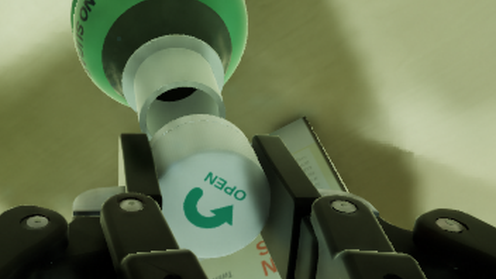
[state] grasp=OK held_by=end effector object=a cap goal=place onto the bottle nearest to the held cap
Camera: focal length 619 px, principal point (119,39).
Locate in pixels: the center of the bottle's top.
(182,118)
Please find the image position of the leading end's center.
(197,166)
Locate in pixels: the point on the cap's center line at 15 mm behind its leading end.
(207,194)
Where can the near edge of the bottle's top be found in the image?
(173,82)
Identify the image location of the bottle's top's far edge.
(191,152)
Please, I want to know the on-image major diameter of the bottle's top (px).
88
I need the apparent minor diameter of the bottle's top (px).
71
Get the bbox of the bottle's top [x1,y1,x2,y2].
[139, 80, 226, 153]
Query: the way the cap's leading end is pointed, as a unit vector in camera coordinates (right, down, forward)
[-0.04, -0.26, 0.96]
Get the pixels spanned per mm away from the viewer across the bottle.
2.8
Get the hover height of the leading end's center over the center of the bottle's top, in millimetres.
14
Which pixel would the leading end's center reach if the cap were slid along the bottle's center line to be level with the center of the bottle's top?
(189,134)
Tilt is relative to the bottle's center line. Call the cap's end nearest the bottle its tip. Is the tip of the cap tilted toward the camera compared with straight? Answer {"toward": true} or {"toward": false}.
{"toward": false}
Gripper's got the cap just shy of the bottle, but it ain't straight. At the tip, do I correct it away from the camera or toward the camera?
Toward
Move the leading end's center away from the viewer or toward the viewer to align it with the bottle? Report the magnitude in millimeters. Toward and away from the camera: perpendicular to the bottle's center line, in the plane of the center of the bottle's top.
6 mm toward
